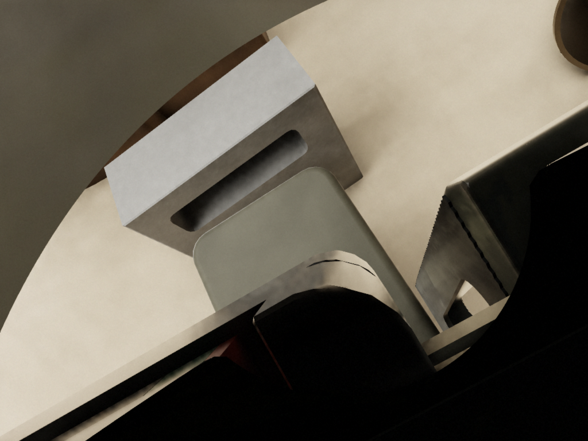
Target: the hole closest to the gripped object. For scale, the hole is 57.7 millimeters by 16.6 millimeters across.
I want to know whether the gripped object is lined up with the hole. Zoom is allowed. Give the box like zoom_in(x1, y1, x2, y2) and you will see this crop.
zoom_in(120, 40, 370, 290)
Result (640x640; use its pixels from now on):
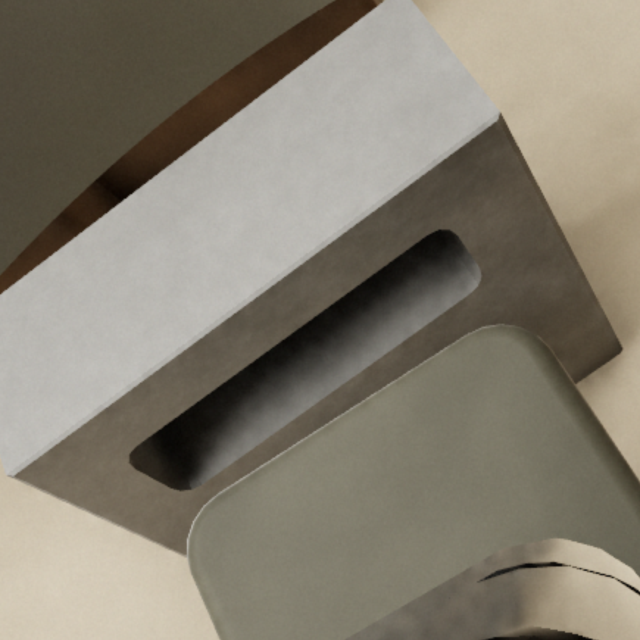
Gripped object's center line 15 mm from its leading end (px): (403, 517)
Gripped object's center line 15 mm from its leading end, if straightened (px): (400, 513)

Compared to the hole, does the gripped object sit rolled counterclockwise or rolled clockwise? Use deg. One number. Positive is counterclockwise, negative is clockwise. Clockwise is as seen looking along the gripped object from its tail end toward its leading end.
-4

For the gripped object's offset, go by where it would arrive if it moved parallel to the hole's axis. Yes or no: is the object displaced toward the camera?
Yes
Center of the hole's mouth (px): (307, 368)
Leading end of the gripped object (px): (353, 425)

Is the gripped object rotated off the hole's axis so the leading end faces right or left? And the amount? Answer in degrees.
0°
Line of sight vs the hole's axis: 53°

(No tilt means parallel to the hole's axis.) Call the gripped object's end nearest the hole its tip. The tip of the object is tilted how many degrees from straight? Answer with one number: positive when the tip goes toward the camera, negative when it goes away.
+5°
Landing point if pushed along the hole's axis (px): (303, 335)
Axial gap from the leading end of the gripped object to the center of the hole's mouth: 17 mm
